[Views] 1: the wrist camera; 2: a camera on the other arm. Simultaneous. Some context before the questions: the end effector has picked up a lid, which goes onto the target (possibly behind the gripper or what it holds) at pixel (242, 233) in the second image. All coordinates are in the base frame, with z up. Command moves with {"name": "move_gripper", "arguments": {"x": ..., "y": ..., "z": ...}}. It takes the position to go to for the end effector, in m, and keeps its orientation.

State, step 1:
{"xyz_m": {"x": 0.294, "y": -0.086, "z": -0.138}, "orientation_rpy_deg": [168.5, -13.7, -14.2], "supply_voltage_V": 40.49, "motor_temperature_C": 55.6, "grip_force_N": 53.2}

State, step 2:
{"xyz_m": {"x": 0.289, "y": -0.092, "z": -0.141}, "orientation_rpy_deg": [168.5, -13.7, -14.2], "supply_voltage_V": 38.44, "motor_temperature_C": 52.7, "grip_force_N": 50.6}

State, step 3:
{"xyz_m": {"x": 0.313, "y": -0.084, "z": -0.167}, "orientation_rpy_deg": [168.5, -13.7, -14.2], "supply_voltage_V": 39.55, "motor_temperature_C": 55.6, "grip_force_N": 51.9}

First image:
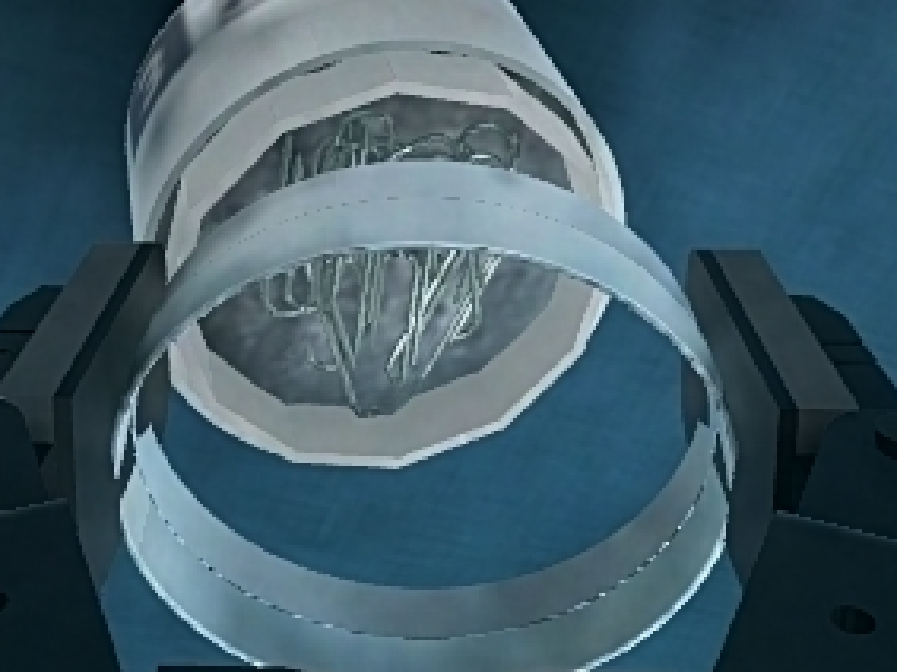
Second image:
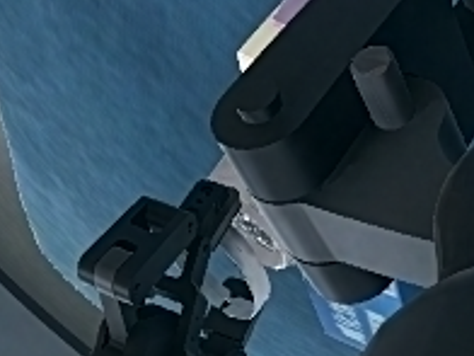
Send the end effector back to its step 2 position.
{"name": "move_gripper", "arguments": {"x": 0.289, "y": -0.092, "z": -0.141}}
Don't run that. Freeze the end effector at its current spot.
{"name": "move_gripper", "arguments": {"x": 0.313, "y": -0.084, "z": -0.167}}
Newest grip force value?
51.9 N
